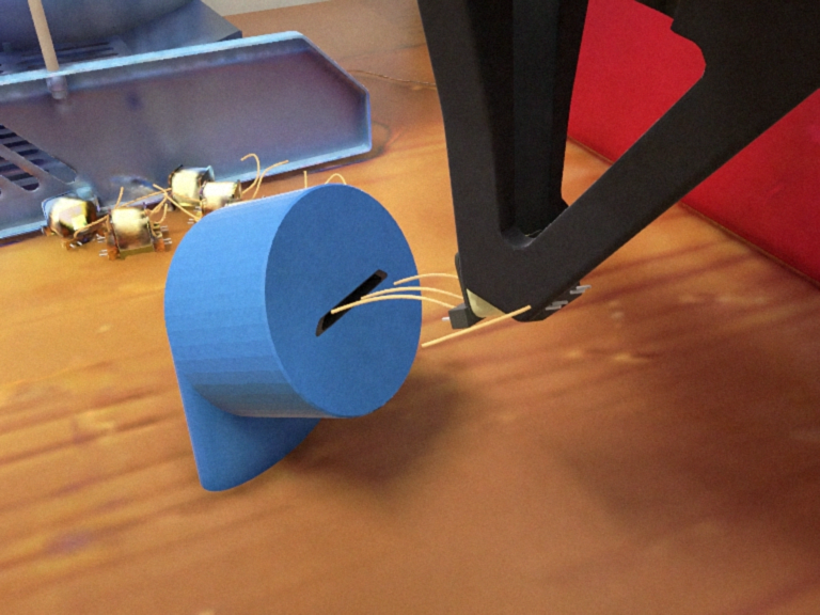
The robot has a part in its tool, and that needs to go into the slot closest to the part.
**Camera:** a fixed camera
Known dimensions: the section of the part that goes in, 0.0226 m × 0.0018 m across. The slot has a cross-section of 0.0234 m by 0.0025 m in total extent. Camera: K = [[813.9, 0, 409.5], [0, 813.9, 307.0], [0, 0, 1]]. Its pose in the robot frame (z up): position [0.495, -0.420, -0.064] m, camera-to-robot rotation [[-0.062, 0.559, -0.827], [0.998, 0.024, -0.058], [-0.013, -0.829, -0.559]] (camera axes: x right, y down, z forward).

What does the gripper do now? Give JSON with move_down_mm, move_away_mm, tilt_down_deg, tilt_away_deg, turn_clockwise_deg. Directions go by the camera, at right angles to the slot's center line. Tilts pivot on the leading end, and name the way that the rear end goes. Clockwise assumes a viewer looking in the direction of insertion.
{"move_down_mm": 0.3, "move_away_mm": -0.1, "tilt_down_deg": 1, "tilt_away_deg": 0, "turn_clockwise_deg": -13}
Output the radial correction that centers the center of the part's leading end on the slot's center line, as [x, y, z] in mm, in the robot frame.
[0.2, 0.0, -0.3]
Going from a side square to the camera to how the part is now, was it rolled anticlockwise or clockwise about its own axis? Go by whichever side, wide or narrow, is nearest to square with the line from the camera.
anticlockwise
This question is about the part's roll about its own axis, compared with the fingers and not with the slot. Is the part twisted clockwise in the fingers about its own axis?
yes
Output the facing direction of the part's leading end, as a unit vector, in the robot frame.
[-0.41, -0.81, -0.42]
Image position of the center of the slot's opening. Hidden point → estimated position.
[352, 299]
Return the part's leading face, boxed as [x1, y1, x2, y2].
[331, 281, 394, 313]
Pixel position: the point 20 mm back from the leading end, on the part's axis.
[438, 286]
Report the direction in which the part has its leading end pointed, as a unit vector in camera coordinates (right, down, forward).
[-0.78, 0.10, 0.62]
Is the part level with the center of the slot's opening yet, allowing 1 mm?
no
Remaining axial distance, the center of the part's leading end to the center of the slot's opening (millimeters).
4 mm
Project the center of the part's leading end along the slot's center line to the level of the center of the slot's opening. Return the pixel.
[352, 298]
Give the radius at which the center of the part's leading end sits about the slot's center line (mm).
0 mm
